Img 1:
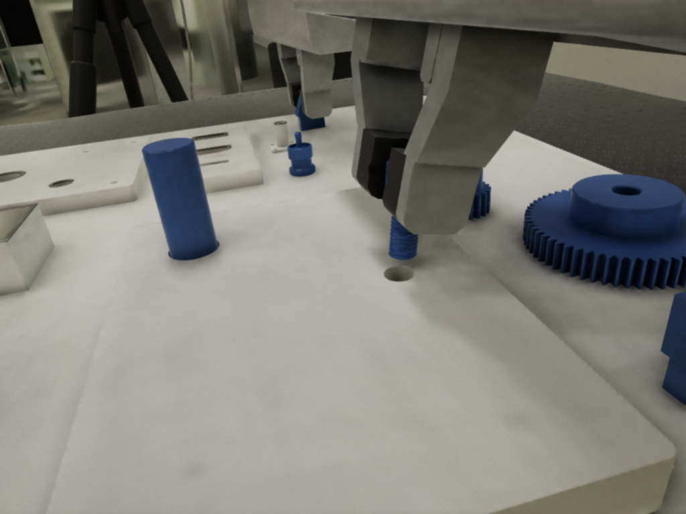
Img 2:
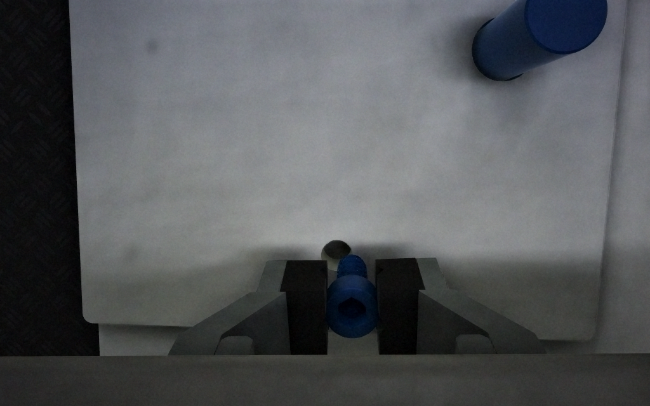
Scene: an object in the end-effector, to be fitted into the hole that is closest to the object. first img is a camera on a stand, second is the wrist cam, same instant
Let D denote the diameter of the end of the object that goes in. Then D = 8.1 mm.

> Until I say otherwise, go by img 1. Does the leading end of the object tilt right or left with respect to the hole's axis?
Left

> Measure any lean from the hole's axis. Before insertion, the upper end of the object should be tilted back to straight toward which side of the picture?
Left

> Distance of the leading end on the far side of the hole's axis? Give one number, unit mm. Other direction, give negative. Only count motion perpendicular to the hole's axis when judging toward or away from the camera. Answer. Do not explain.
5.0

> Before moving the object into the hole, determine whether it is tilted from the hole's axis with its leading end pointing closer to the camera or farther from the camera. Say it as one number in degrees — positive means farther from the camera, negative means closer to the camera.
-1.3

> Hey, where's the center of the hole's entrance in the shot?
[399, 273]

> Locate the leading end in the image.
[402, 253]

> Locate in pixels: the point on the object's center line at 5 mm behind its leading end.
[403, 238]

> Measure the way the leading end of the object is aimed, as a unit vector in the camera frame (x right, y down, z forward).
[-0.02, 0.89, 0.45]

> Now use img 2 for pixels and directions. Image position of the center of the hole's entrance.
[336, 255]

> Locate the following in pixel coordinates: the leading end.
[352, 268]

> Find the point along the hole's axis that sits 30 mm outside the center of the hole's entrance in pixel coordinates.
[334, 286]

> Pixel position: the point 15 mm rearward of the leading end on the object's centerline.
[352, 290]

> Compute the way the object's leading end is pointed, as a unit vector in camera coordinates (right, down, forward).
[0.06, -0.23, 0.97]

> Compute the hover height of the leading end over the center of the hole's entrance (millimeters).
3.6

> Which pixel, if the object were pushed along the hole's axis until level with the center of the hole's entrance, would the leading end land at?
[351, 265]

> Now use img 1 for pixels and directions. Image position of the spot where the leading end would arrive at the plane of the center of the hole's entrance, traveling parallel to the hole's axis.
[402, 264]

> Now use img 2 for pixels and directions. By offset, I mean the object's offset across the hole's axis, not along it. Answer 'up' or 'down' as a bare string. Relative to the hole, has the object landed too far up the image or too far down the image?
down

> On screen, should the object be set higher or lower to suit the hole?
higher

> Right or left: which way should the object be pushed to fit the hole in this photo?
It should be pushed to the left.

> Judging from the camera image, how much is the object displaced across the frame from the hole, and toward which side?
4.4 mm toward the right

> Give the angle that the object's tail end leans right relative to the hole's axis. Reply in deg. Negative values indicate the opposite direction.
-1.0
